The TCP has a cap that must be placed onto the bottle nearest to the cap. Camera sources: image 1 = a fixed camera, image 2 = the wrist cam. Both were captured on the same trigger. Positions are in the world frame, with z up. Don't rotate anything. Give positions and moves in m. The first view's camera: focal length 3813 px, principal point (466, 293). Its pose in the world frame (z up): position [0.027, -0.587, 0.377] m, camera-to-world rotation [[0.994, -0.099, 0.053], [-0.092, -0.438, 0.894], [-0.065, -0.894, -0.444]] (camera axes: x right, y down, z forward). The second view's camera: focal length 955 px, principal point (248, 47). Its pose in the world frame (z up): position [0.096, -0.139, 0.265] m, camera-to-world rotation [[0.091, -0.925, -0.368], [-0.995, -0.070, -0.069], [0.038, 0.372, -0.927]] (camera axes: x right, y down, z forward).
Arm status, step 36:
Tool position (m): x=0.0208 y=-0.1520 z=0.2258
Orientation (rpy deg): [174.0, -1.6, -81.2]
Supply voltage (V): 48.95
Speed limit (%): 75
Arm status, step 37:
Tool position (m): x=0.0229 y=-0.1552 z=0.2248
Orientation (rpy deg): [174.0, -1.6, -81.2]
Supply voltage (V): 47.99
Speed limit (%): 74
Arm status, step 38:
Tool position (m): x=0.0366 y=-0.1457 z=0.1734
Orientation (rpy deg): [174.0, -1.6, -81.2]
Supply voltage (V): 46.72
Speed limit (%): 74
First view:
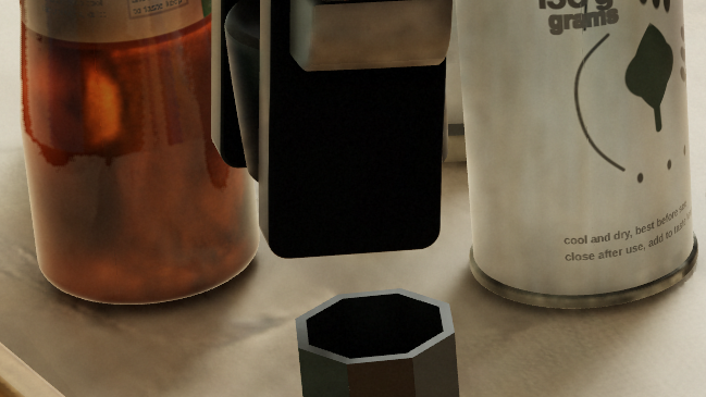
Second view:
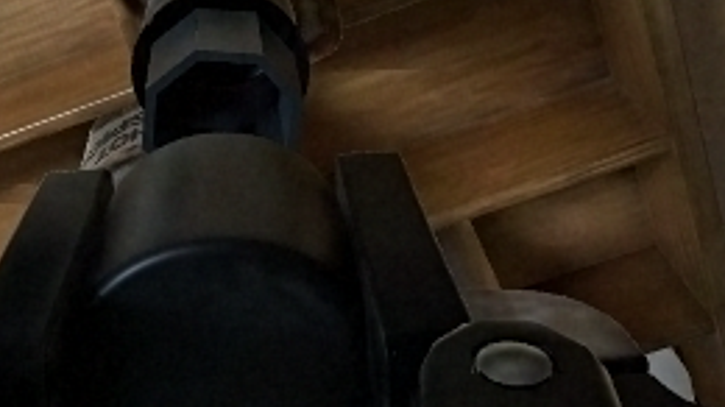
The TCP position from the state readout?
x=0.0366 y=-0.1457 z=0.1734

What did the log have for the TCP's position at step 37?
x=0.0229 y=-0.1552 z=0.2248
